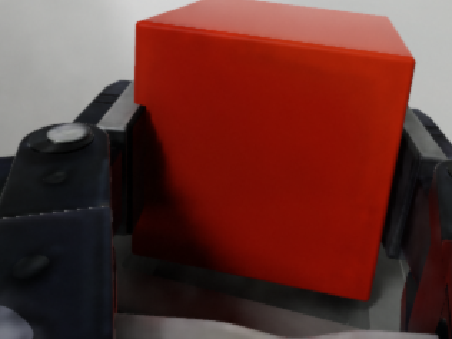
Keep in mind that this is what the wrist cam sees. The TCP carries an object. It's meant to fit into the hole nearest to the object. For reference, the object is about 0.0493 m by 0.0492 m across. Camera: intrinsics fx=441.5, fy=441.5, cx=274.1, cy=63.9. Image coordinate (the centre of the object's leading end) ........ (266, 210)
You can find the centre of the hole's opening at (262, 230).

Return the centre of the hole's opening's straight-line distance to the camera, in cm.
11.8 cm
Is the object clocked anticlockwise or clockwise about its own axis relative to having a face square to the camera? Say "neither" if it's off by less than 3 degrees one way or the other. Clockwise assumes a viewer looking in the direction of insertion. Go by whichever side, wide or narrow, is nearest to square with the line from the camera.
Clockwise
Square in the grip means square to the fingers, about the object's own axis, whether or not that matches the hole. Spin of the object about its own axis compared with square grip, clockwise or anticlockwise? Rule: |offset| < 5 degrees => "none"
Clockwise
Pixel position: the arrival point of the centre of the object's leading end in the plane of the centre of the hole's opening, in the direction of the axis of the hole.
(263, 225)
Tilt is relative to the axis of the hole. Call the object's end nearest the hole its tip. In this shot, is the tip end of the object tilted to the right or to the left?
It's tilted to the right.
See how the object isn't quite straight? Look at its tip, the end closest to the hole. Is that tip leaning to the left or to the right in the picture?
Right
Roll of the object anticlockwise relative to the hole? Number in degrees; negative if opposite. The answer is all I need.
-1
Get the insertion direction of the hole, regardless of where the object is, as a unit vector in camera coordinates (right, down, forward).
[-0.18, 0.97, 0.18]
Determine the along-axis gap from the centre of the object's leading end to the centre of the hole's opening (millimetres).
4
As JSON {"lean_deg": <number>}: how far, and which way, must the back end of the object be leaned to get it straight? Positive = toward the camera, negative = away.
{"lean_deg": -5}
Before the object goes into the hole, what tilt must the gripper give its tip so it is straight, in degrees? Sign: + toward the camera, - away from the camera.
+5°
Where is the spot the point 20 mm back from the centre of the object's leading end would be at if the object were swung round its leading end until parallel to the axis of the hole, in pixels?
(281, 136)
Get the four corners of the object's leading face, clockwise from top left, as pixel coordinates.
(203, 152), (361, 179), (370, 305), (129, 255)
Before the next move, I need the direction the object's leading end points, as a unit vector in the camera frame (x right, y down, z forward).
[-0.10, 0.96, 0.26]
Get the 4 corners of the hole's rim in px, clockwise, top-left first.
(195, 169), (356, 206), (371, 331), (119, 266)
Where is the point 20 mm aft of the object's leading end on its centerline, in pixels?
(274, 138)
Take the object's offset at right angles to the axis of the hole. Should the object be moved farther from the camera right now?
No
